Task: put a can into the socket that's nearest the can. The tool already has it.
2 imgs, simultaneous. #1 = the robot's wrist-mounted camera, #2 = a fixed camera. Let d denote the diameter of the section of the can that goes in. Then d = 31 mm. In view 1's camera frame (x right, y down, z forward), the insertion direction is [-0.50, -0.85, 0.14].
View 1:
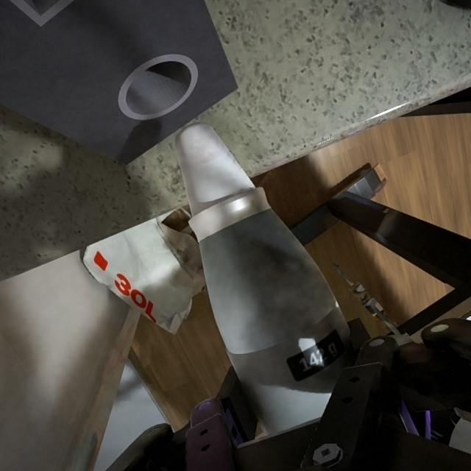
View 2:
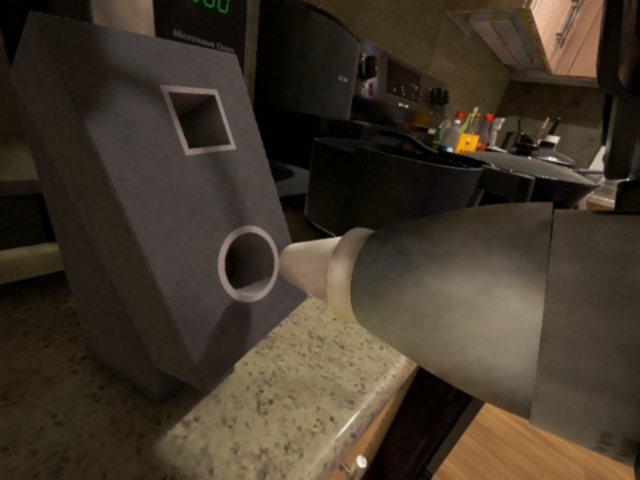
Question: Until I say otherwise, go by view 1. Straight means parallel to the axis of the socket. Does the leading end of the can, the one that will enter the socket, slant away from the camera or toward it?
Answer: toward
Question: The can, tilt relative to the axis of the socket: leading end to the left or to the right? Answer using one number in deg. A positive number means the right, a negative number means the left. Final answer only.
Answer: +6
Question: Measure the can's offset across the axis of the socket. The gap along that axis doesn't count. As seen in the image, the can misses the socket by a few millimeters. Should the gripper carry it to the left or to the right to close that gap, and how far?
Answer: To the left, 2.9 mm
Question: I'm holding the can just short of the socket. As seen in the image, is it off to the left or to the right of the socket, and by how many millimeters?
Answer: To the right, 2.9 mm
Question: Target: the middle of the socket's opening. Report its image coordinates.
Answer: [159, 90]
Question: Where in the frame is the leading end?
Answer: [190, 129]
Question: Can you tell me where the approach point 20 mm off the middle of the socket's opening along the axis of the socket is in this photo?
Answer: [180, 125]
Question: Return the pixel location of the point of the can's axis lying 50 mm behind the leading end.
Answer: [237, 230]
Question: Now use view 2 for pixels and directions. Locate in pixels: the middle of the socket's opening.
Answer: [251, 263]
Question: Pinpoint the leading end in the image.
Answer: [289, 261]
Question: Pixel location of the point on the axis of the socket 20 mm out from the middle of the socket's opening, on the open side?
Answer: [279, 263]
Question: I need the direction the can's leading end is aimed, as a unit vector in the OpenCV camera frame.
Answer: [-0.76, -0.09, 0.64]
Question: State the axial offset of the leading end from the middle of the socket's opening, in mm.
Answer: 24.4 mm
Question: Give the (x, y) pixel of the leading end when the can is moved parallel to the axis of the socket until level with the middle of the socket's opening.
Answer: [255, 261]
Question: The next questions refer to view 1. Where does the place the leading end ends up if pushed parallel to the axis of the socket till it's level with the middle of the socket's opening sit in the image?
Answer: [165, 86]
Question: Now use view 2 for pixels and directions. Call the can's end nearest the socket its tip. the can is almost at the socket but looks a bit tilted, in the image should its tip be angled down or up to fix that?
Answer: its tip should be angled down.
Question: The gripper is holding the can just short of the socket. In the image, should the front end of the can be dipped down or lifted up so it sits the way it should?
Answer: down
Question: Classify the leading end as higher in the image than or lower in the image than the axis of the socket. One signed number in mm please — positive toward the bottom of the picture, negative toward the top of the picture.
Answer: -0.9
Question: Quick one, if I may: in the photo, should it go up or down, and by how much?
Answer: Down, 0.9 mm
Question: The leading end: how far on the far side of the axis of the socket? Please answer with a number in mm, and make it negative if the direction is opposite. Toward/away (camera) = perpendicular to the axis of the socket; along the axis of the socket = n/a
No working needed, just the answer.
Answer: +2.7
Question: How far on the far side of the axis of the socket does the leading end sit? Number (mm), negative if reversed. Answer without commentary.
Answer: +2.7
